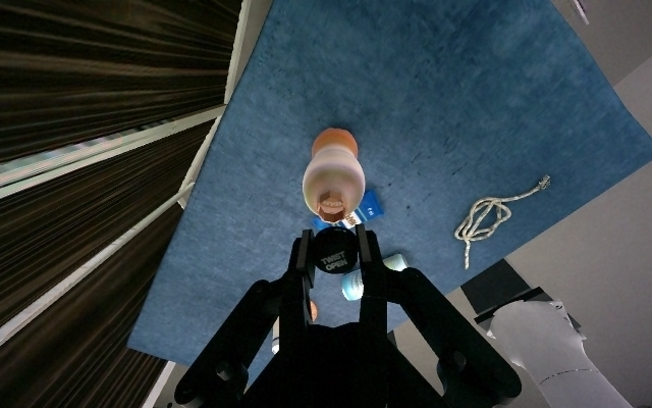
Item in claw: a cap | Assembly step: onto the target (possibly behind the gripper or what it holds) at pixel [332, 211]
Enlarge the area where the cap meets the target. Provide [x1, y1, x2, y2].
[280, 170, 400, 290]
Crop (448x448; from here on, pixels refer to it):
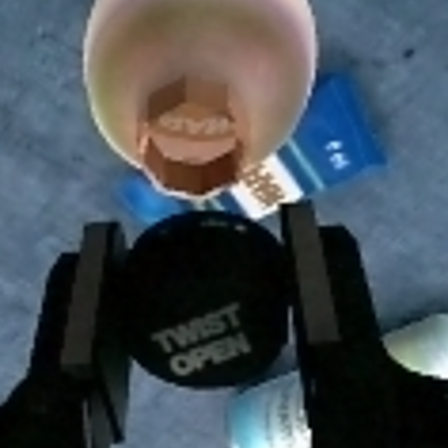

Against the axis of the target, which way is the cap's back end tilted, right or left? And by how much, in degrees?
0 degrees

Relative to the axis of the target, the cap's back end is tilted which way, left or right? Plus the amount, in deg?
0 degrees

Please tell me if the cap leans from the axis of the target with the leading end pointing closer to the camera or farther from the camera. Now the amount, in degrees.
4 degrees closer

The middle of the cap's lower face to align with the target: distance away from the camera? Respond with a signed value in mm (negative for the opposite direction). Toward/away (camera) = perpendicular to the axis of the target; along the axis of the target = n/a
-5.8

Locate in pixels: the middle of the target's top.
[193, 154]

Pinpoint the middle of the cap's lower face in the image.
[206, 272]

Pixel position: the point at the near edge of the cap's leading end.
[206, 209]

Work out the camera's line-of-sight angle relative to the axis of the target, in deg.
32

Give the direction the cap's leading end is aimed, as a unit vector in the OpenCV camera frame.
[0.03, -0.56, 0.82]

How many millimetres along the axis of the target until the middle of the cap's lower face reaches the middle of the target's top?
35.1 mm

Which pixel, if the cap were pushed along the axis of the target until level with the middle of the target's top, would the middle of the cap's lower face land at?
[205, 174]

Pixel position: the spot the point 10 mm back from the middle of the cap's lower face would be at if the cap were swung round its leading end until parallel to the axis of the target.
[207, 307]
